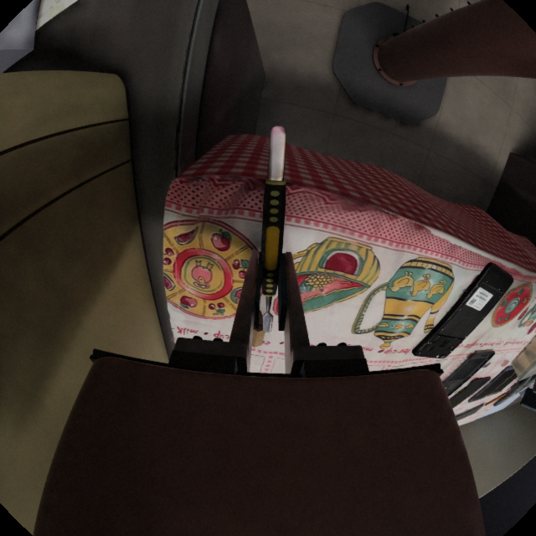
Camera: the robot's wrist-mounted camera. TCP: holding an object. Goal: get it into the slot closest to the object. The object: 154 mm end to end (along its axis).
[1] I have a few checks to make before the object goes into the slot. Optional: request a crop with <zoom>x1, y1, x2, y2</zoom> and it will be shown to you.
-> <zoom>220, 290, 320, 390</zoom>
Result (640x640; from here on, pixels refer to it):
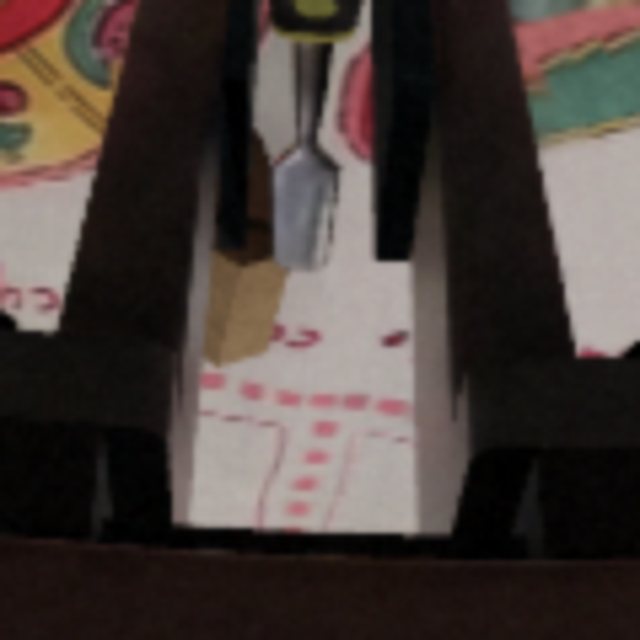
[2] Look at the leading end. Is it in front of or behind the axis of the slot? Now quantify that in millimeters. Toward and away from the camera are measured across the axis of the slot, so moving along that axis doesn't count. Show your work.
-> Leading end at [299, 270], slot at [245, 223]
Gap along the axis ≈ 0.9 mm
Pushed straight in, it lands at [298, 274]
Its miss has a component of 36.3 px toward the viewer
Scale that way ≈ 5.7 px/mm
Offset = 36.3 / 5.7 = 6.4 mm
Final answer: in front, 6.4 mm
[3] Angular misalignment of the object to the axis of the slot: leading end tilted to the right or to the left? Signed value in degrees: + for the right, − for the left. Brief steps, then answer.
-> Leading end at [299, 270]
30 mm back along its center line: [308, 122]
If it were straight, that would be at [344, 109]
The difference has a component of 31.9 px to the left
At about 8.69 px/mm, that's 31.9 / 8.69 = 3.7 mm
Its rear end leans asin(3.7 / 30) = 7° that way, so its leading end points to the right
Final answer: 7
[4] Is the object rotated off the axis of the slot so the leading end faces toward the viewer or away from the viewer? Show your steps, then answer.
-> Leading end at [299, 270]
30 mm back along its center line: [308, 122]
If it were straight, that would be at [344, 109]
The difference has a component of 18.1 px toward the viewer
At about 5.96 px/mm, that's 18.1 / 5.96 = 3.0 mm
Its rear end leans asin(3.0 / 30) = 6° that way, so its leading end points away from the viewer
Final answer: away
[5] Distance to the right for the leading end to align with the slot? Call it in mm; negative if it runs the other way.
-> -8.4
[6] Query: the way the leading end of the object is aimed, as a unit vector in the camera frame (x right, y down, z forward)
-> [-0.04, 0.76, 0.64]
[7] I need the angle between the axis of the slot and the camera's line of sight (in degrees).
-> 42 deg
